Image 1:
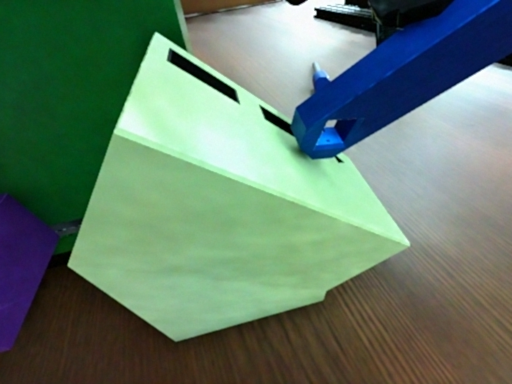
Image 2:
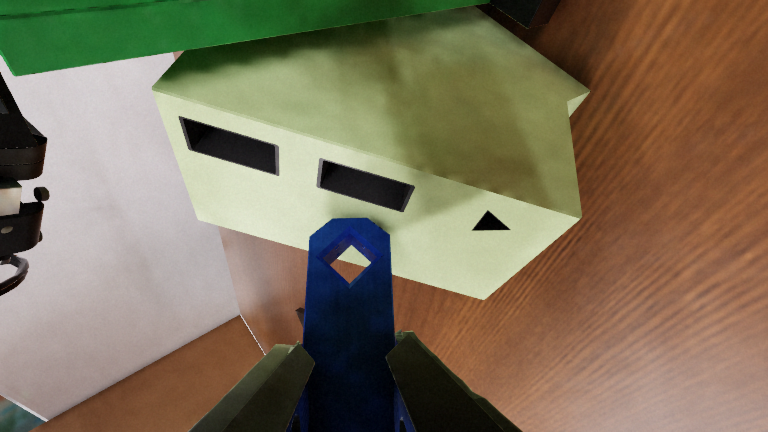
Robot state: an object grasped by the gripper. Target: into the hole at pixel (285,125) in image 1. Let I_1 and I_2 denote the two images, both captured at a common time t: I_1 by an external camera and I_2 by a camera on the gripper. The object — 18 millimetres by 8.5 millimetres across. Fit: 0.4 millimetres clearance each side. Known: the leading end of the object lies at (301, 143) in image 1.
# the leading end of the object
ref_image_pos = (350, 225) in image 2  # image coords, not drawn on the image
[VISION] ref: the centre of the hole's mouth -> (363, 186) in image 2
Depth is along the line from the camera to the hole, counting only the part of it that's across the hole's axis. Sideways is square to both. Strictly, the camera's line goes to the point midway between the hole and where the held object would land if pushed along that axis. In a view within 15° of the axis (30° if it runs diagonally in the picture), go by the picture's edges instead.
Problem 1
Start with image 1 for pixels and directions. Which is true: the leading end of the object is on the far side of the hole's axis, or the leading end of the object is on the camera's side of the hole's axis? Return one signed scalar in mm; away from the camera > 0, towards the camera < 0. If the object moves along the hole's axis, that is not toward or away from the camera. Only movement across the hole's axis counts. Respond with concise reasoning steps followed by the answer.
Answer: Image 1: leading end at (301, 143), hole at (285, 125)
Image 2: leading end at (350, 225), hole at (363, 186)
Let g be the gap along the axis, d the offset away from image 1's camera, and s the offset to the right in image 1
s ≈ 7.2 mm
In image 1 it looks -0.8 mm out along the axis: 0.97 g + 0.26 d - 0.01 s = -0.8
In image 2 it looks 9.8 mm out along the axis: 0.78 g - 0.51 d + 0.36 s = 9.8
Solving: g = 2.2 mm, d = -10.8 mm
So: -10.8
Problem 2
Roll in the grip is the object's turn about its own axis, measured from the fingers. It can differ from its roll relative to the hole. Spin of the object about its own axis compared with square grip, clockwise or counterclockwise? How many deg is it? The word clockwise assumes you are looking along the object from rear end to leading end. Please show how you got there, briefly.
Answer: Across its leading end, its midline runs from (296, 133) to (306, 154)
Square in the fingers, that would run from (296, 133) to (305, 154)
So it's rolled about 2° counterclockwise
So: counterclockwise, 2°
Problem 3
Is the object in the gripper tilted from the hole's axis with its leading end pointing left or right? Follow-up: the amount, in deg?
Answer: left, 14°
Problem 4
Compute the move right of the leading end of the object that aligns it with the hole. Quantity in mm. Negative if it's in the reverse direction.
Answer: -7.2
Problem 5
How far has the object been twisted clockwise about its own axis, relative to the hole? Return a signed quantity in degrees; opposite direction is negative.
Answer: -10
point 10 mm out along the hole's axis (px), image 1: (306, 100)
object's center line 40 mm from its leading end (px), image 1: (461, 38)
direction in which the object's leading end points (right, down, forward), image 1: [-0.77, 0.47, 0.42]
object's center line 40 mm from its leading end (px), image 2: (349, 414)
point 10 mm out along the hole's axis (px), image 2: (352, 224)
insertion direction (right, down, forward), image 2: [0.19, -0.80, 0.57]
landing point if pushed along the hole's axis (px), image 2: (353, 218)
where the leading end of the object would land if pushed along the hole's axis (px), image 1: (295, 149)
